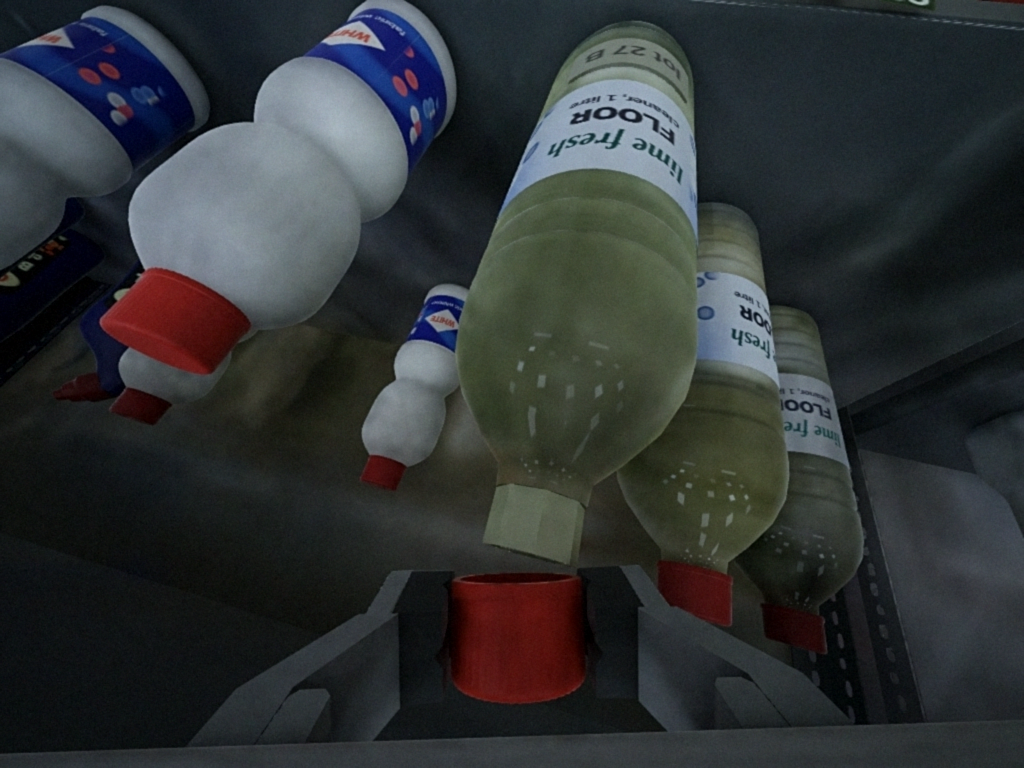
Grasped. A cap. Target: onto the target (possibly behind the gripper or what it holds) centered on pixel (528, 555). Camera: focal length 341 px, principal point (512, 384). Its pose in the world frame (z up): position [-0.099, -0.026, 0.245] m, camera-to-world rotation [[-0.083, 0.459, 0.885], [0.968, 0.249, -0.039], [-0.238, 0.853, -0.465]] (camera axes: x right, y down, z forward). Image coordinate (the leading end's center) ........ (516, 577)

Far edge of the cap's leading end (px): (516, 572)
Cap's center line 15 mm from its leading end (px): (518, 655)
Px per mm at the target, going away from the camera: 0.2
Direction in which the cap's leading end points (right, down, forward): [-0.02, -0.91, 0.42]
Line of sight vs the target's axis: 88 degrees
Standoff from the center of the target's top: 5.6 mm
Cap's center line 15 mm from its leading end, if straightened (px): (500, 653)
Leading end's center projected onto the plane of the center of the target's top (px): (521, 552)
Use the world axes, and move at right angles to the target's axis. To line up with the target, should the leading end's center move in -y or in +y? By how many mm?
+y, 2.6 mm
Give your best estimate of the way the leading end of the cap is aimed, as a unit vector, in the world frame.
[-0.04, -0.26, -0.96]
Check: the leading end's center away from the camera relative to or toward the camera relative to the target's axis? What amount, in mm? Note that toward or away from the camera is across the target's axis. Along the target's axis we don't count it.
Can't tell exactly from this view: probably between 24.0 mm toward and 0.0 mm. A closer look or another angle would help.
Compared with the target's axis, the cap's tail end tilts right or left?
Right
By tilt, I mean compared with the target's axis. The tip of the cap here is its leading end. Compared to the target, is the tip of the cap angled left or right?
Left.
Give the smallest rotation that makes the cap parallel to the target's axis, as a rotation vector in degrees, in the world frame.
[15, -2, 0]
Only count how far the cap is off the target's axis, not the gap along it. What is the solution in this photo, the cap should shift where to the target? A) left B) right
B
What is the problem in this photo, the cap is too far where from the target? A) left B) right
A
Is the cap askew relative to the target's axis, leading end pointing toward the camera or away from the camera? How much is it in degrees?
Toward, 4 degrees
